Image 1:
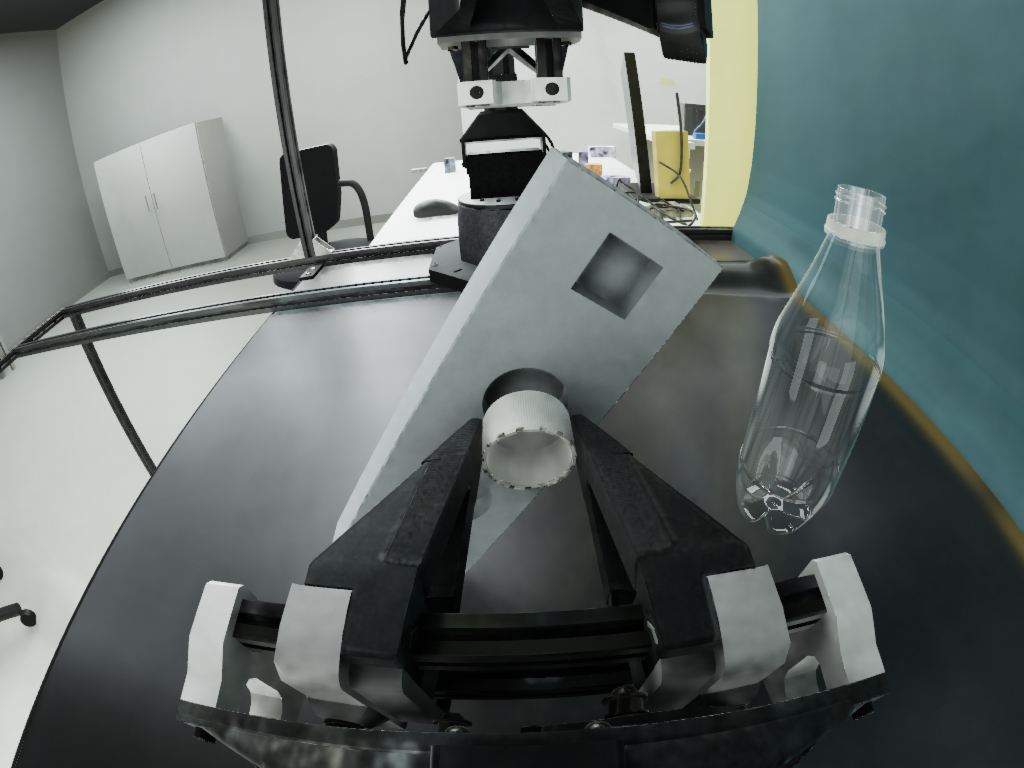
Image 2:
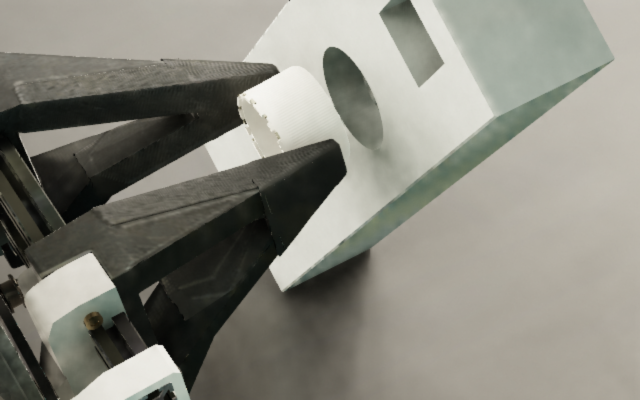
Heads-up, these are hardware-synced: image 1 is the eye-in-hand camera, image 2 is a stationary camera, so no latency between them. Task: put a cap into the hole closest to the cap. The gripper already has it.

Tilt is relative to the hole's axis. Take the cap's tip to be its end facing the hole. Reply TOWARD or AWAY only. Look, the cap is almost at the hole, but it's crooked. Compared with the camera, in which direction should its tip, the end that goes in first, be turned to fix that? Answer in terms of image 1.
AWAY
